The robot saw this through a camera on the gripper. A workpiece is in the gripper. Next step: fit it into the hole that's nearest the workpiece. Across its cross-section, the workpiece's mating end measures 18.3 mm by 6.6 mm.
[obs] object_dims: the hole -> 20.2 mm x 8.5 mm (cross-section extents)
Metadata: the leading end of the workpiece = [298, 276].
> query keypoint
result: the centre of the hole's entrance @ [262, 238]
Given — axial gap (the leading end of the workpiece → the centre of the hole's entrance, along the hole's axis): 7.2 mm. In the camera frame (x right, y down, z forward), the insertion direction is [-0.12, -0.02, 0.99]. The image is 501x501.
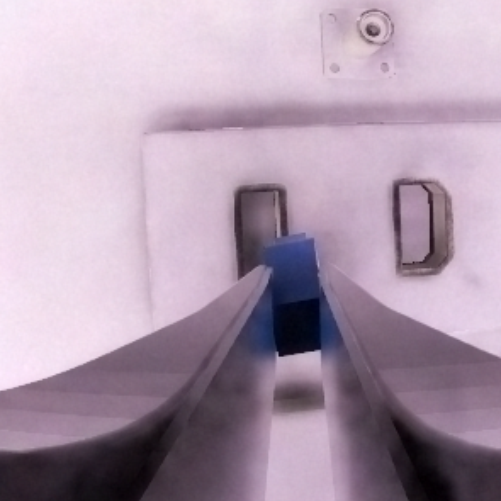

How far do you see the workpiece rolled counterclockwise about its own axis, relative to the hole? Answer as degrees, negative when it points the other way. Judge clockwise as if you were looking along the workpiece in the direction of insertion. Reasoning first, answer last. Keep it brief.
Across its leading end, its midline runs from [283, 279] to [314, 273]
Matched to the hole, that would run from [282, 277] to [314, 275]
So it's rolled about 9° counterclockwise
Final answer: 9
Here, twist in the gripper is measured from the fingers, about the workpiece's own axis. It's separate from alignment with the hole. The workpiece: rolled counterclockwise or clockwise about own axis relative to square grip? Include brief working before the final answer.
Across its leading end, its midline runs from [283, 279] to [314, 273]
Square in the fingers, that would run from [282, 277] to [314, 275]
So it's rolled about 9° counterclockwise
Final answer: counterclockwise
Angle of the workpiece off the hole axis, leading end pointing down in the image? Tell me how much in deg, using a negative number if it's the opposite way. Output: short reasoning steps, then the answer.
Leading end at [298, 276]
20 mm back along its center line: [299, 313]
If it were straight, that would be at [315, 292]
The difference has a component of 21.1 px down in the image
At about 5.54 px/mm, that's 21.1 / 5.54 = 3.8 mm
Its rear end leans asin(3.8 / 20) = 11° that way, so its leading end points up in the image
Final answer: -11
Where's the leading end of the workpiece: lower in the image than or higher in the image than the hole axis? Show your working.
Leading end at [298, 276], hole at [262, 238]
Gap along the axis ≈ 7.2 mm
Pushed straight in, it lands at [293, 271]
Its miss has a component of 34.2 px down in the image
Scale that way ≈ 4.54 px/mm
Offset = 34.2 / 4.54 = 7.5 mm
Final answer: lower
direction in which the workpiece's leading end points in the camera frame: [0.03, -0.21, 0.98]
